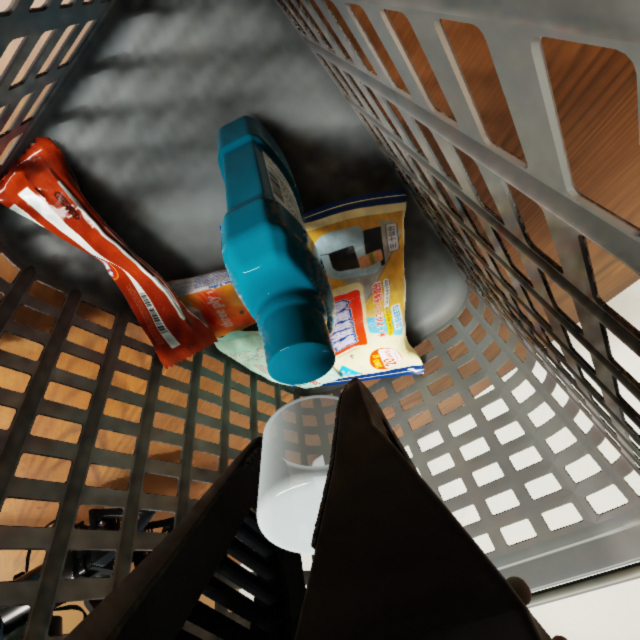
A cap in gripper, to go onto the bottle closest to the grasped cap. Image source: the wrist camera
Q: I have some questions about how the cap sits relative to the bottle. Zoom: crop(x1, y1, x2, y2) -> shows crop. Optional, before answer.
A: crop(150, 250, 430, 530)
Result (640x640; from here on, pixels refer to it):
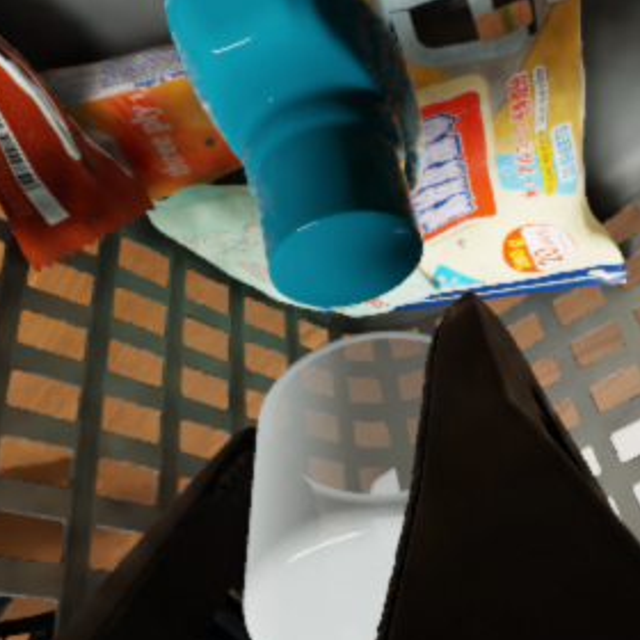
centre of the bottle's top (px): x=348, y=267
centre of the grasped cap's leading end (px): x=382, y=421
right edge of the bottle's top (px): x=425, y=250
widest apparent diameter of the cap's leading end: 247 px
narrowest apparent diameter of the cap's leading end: 172 px
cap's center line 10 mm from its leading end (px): x=389, y=484
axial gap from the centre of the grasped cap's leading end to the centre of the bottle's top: 2.97 cm
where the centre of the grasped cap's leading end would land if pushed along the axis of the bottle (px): x=345, y=246

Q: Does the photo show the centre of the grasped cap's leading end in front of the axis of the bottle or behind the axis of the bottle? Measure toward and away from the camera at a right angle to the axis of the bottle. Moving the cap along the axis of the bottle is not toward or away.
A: in front

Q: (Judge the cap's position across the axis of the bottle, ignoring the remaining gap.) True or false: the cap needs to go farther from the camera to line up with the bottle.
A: True

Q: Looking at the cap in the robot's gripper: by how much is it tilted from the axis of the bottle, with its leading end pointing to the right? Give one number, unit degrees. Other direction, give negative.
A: 5

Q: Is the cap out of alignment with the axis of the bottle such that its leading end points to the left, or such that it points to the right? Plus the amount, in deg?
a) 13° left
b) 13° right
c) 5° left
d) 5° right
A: d

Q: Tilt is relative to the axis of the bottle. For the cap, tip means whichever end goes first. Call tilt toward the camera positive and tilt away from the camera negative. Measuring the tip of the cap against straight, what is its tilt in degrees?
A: -17°
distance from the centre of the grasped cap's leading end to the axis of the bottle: 0.58 cm
